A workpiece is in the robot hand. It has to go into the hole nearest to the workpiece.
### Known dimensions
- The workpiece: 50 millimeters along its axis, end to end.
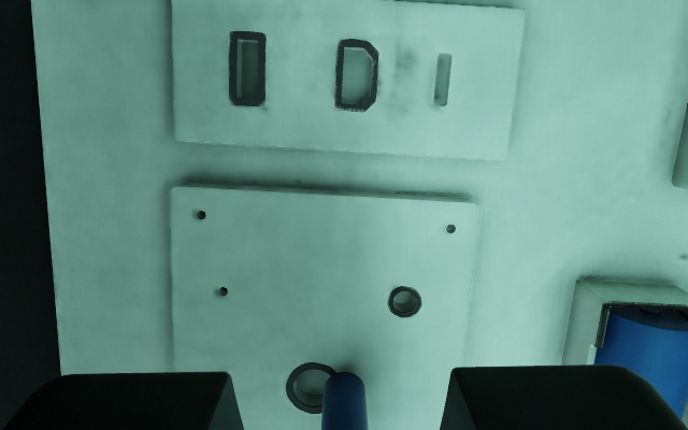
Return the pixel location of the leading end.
(344, 390)
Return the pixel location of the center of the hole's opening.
(314, 388)
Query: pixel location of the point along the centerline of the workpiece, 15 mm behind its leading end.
(344, 413)
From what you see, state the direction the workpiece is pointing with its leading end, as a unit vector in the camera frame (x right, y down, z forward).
[-0.01, -0.20, 0.98]
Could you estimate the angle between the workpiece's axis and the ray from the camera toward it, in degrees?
32°
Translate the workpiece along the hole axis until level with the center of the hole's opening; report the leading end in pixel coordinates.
(344, 385)
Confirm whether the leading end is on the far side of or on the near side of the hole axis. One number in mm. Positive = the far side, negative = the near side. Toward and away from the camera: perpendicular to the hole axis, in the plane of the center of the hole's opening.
-2
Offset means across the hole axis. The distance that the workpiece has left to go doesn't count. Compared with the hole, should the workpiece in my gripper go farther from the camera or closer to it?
It should go farther from the camera.
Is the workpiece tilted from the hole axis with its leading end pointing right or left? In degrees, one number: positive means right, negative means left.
0
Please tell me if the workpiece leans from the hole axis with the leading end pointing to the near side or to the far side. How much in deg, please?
far side, 1°
